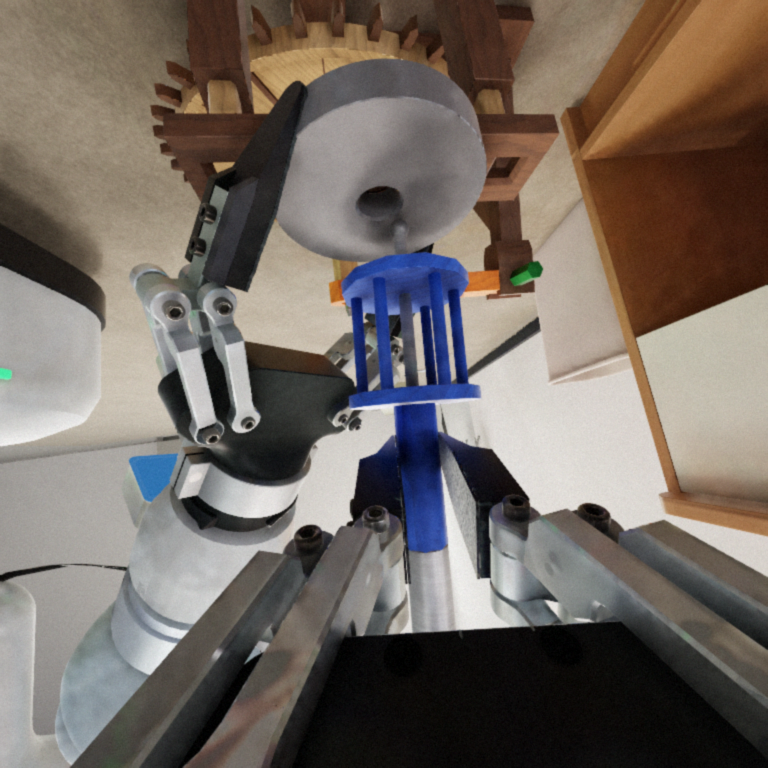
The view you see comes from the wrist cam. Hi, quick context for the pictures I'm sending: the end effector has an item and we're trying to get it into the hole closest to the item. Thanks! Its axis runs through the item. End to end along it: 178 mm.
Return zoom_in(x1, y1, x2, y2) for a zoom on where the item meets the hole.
zoom_in(340, 160, 480, 300)
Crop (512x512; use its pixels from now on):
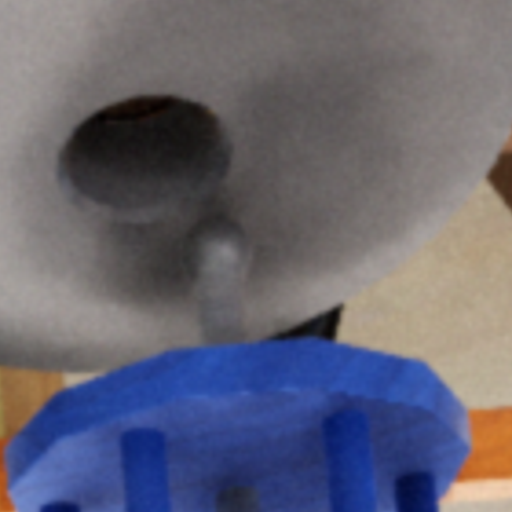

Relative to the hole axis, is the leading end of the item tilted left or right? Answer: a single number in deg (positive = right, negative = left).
4

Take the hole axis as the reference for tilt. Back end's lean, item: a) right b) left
b

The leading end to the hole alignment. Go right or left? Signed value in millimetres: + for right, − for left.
-6.2

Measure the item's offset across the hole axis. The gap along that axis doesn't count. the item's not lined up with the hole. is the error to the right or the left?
to the right

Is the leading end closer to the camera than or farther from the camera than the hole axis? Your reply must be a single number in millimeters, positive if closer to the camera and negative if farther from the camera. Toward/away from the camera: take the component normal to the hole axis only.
-10.4

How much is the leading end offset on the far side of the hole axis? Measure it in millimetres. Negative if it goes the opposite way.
10.4

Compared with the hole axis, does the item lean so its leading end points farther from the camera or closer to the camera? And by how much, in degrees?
closer, 4 deg

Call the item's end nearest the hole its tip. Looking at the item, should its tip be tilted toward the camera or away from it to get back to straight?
away
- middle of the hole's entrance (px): [144, 163]
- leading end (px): [212, 220]
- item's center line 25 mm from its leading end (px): [231, 433]
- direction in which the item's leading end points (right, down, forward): [-0.08, -0.99, 0.11]
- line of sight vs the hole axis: 52 deg
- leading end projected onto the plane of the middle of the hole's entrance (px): [211, 215]
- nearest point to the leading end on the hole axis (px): [145, 169]
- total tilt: 6 deg
